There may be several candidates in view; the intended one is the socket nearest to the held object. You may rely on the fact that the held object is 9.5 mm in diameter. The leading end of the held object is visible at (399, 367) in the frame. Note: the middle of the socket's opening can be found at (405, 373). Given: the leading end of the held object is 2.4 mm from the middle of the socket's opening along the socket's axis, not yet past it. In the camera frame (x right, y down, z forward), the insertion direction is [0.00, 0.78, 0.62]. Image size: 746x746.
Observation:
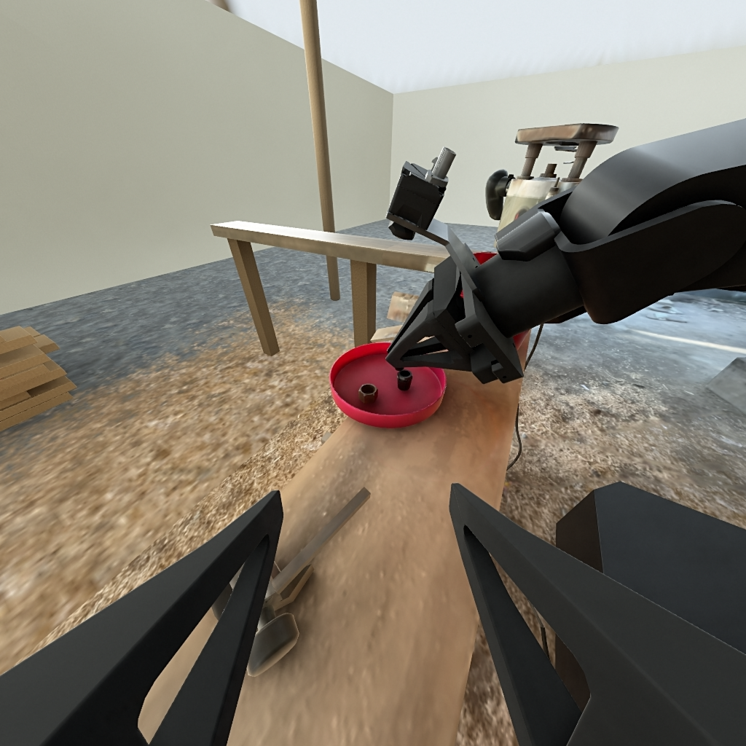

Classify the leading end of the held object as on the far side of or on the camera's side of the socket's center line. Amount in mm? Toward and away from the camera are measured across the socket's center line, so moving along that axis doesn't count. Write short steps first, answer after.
Leading end at (399, 367), socket at (405, 373)
Gap along the axis ≈ 2.4 mm
Pushed straight in, it lands at (399, 369)
Its miss has a component of 3.5 px away from the camera
Scale that way ≈ 0.6 px/mm
Offset = 3.5 / 0.6 = 5.8 mm
=> 5.8 mm to the far side
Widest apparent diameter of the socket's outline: 10 px
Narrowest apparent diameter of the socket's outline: 6 px
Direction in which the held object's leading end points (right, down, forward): [0.24, 0.65, 0.72]
